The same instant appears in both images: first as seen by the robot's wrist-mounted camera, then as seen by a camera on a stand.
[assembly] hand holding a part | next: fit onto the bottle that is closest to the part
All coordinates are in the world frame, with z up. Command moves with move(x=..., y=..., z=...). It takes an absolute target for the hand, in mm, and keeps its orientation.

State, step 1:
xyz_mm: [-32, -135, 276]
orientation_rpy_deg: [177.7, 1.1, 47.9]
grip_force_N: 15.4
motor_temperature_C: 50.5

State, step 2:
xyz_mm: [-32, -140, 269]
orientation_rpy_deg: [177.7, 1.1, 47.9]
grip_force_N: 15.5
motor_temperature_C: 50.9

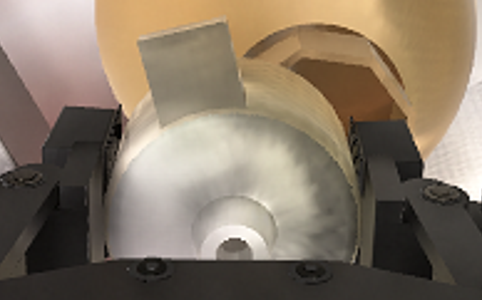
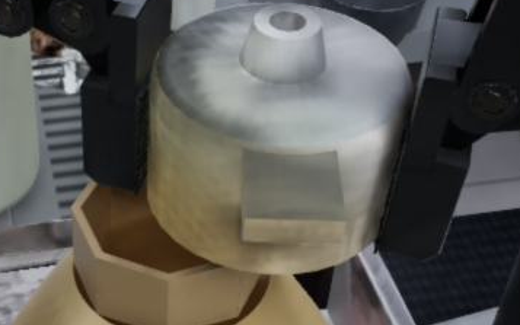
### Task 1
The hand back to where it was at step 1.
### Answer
move(x=-32, y=-135, z=276)

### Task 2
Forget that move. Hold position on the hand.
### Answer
move(x=-32, y=-140, z=269)
